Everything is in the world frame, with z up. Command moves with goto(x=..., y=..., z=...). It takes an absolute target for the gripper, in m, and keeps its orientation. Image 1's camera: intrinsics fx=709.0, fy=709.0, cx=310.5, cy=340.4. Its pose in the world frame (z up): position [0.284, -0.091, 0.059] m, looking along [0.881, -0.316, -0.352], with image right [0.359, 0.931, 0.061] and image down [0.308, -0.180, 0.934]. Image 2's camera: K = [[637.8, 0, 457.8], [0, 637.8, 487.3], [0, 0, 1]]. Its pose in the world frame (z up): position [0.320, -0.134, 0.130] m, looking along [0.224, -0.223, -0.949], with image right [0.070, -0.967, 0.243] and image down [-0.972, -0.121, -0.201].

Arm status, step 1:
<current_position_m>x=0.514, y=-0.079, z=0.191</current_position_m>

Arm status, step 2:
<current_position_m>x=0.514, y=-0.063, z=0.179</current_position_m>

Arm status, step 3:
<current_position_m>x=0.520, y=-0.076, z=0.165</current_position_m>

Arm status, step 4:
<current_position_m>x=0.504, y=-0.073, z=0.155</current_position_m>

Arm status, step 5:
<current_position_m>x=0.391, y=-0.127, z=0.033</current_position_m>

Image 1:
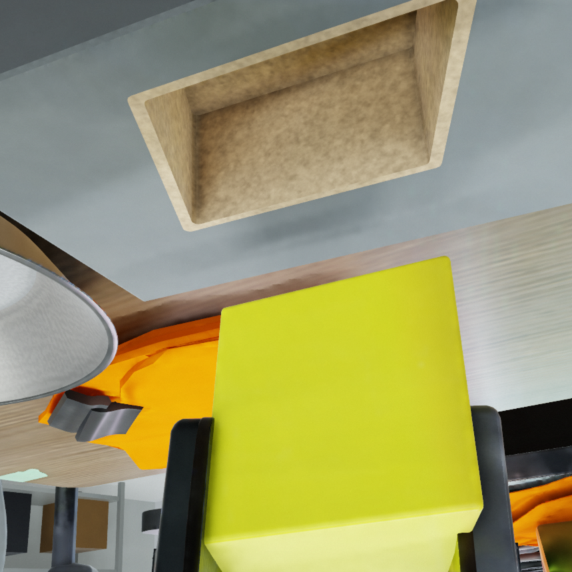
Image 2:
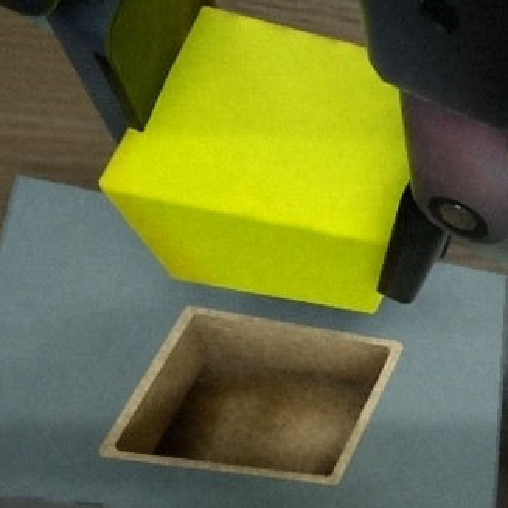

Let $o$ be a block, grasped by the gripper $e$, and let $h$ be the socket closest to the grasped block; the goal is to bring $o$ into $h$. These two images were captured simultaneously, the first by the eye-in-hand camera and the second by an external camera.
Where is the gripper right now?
x=0.391, y=-0.127, z=0.033
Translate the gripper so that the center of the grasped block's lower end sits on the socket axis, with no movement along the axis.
goto(x=0.364, y=-0.121, z=0.033)
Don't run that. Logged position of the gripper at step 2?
x=0.514, y=-0.063, z=0.179
